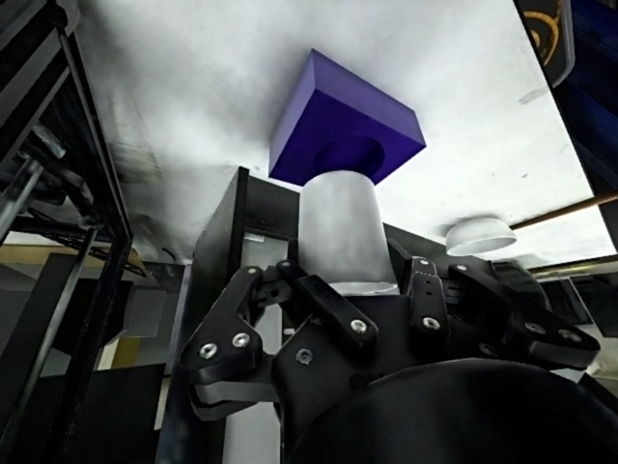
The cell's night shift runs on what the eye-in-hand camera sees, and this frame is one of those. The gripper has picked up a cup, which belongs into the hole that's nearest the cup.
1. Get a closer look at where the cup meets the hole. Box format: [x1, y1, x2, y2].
[210, 60, 460, 310]
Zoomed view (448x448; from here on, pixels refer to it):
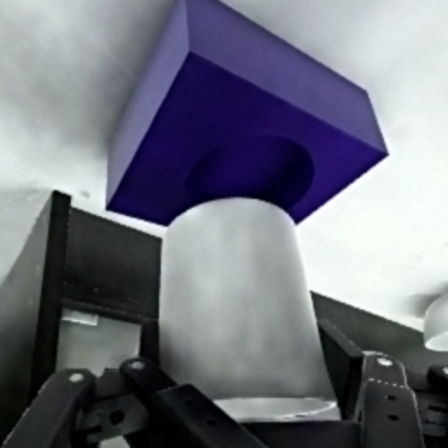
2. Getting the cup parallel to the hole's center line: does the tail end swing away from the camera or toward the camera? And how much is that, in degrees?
Toward, 1°
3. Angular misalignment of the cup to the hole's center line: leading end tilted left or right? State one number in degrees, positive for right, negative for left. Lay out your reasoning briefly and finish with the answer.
Leading end at (227, 236)
50 mm back along its center line: (235, 334)
If it were straight, that would be at (237, 333)
The difference has a component of 2.3 px left
At about 2.35 px/mm, that's 2.3 / 2.35 = 1.0 mm
Its tail end leans asin(1.0 / 50) = 1° that way, so its leading end points right
Answer: 1
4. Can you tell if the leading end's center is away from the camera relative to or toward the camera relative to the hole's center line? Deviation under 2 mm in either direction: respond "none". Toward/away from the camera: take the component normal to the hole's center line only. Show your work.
Leading end at (227, 236), hole at (247, 187)
Gap along the axis ≈ 30.0 mm
Pushed straight in, it lands at (222, 187)
Its miss has a component of 4.9 px toward the camera
Scale that way ≈ 1.31 px/mm
Offset = 4.9 / 1.31 = 3.7 mm
Answer: Toward
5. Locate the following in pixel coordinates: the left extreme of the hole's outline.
(185, 198)
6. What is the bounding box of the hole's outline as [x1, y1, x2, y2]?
[184, 135, 314, 225]
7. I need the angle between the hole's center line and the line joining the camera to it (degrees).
50°
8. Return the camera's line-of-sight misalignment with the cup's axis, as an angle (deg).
57°
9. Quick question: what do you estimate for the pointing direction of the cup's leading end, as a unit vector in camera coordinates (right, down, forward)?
[-0.02, -0.92, 0.38]
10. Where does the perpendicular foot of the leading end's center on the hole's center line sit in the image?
(254, 236)
